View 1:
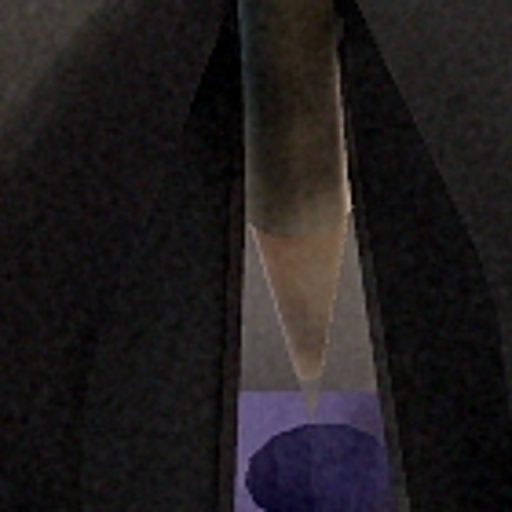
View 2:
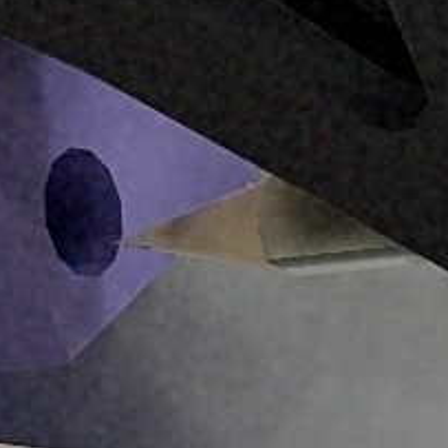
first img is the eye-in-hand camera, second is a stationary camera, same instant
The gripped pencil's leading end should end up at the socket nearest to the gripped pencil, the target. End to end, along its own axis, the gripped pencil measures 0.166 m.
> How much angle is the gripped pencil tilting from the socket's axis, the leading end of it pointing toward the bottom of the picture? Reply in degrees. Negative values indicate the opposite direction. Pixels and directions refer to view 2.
-1.2
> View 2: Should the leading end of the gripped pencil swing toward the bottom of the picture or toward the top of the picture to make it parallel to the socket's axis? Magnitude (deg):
1.2° down
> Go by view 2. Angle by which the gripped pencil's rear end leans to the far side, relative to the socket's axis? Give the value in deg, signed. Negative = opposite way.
0.3
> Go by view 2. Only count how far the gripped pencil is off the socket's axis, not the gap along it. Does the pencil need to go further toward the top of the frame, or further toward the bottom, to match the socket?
Further toward the top
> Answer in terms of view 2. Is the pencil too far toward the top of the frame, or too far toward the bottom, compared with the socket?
Too far toward the bottom
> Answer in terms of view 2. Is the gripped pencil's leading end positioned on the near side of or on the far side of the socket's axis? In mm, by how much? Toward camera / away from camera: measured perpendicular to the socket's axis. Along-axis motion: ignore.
1.9 mm to the far side
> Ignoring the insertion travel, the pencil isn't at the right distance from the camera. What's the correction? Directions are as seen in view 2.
Bring it closer to the camera.
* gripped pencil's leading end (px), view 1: (312, 425)
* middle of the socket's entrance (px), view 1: (318, 470)
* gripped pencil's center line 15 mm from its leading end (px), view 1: (300, 226)
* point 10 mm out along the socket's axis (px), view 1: (309, 335)
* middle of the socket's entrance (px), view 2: (84, 212)
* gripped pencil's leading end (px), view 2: (113, 243)
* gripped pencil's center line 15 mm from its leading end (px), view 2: (271, 224)
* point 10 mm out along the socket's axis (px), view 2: (186, 196)
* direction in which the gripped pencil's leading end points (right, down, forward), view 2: [-0.86, 0.10, 0.50]
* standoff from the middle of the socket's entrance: 1.1 mm
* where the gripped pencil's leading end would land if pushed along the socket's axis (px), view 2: (103, 244)
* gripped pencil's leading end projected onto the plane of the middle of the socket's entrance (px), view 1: (313, 439)
